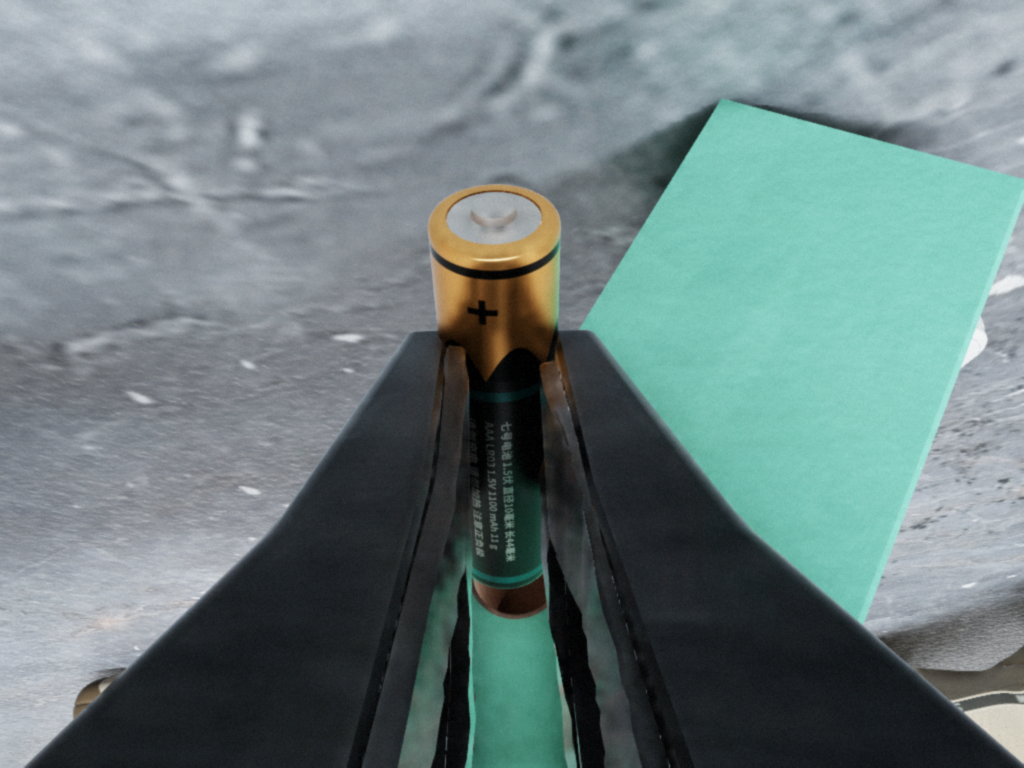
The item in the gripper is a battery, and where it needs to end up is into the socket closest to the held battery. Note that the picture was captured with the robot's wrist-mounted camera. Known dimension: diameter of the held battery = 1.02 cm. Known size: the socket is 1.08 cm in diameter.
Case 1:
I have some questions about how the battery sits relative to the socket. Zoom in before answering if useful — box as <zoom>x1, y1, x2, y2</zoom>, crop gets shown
<zoom>250, 338, 680, 768</zoom>
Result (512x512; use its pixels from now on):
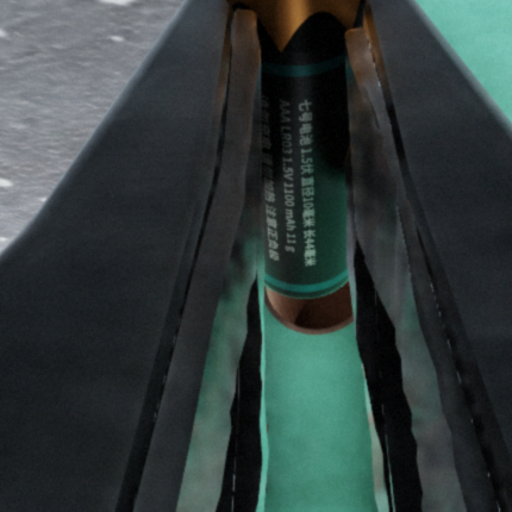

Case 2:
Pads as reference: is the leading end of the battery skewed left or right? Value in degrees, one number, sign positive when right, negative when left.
1

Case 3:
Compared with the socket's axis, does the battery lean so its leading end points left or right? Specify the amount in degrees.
left, 11 degrees

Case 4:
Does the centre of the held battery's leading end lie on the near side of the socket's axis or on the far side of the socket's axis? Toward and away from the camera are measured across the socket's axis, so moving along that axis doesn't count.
near side

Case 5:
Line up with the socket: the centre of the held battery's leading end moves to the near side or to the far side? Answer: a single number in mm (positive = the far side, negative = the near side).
1.9

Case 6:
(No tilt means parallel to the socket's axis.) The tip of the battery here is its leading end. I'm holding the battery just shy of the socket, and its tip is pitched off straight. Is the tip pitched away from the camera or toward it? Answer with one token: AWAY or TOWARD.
TOWARD

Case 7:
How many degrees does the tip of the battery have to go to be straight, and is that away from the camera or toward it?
12°, away from the camera
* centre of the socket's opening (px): x=317, y=277
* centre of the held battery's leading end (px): x=305, y=256
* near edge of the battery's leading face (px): x=323, y=300
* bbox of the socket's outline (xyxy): [265, 227, 370, 329]
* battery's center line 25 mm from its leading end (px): x=298, y=62
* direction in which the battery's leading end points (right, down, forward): [0.02, 0.72, 0.69]
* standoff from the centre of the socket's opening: 11.1 mm
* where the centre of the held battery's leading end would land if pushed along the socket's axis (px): x=319, y=295
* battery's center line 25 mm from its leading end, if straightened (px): x=259, y=132
